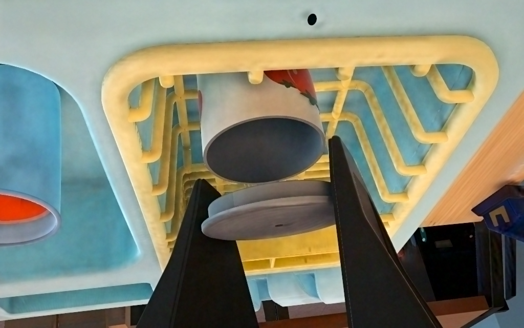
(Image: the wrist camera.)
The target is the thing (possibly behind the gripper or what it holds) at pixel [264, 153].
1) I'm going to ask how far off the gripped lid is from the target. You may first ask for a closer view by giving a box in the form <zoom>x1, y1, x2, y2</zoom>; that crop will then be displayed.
<zoom>100, 0, 420, 320</zoom>
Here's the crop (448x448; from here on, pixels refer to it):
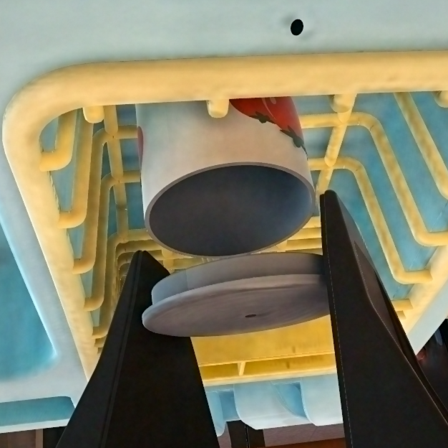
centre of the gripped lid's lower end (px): [245, 281]
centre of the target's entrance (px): [230, 214]
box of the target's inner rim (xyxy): [149, 163, 311, 255]
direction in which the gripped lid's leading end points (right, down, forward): [-0.13, -0.94, 0.33]
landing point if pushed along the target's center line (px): [229, 183]
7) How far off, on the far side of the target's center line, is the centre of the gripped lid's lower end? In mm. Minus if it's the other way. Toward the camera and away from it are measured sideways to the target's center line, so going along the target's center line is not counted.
-13.6
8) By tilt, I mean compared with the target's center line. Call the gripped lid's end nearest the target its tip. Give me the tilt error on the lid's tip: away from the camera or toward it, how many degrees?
Toward the camera, 12.9°
